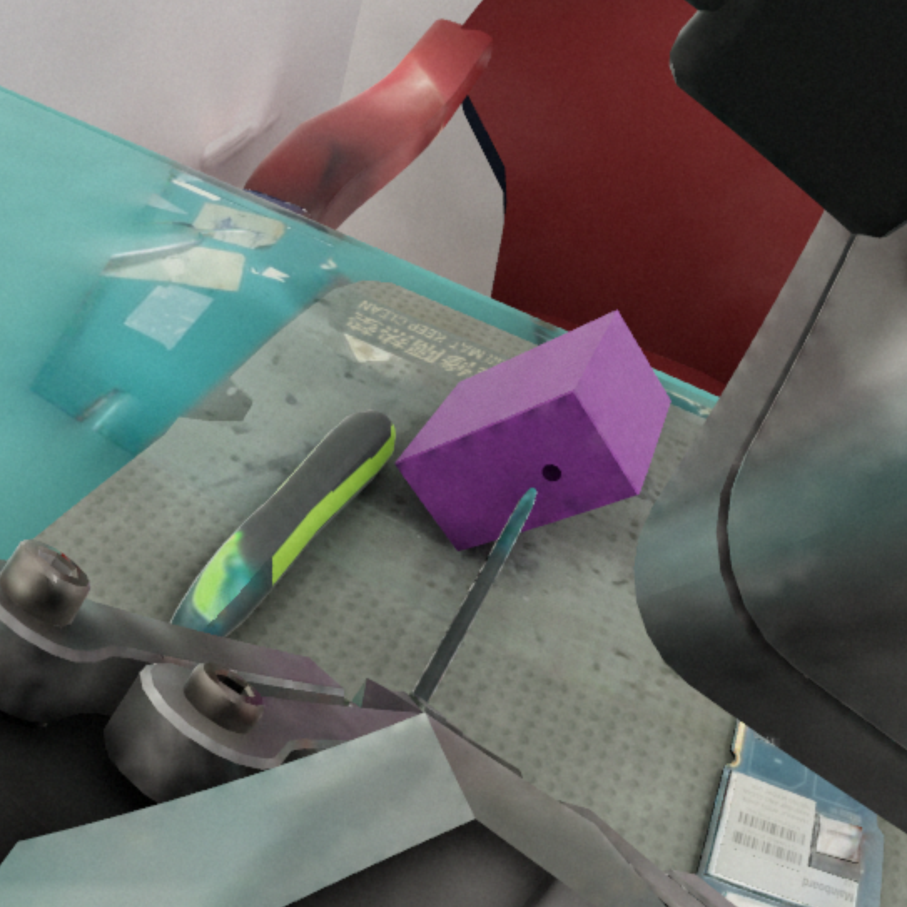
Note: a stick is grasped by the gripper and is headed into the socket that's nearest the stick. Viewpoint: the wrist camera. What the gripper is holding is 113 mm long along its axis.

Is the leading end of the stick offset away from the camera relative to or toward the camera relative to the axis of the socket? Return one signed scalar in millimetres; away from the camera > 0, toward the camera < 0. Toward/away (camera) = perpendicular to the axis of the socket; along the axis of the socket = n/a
2.1
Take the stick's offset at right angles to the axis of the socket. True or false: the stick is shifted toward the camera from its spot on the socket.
False
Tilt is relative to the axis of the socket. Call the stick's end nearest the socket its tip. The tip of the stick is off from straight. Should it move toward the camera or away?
away
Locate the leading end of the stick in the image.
(532, 490)
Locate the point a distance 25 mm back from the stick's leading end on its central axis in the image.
(490, 569)
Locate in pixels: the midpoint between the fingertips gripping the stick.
(409, 709)
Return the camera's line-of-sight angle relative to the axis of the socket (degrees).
39
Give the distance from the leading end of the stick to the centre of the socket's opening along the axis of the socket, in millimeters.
6.5
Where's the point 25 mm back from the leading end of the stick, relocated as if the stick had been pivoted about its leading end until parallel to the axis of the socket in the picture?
(496, 557)
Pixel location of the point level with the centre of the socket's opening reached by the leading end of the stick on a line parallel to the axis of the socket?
(541, 475)
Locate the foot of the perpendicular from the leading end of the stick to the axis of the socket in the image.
(543, 488)
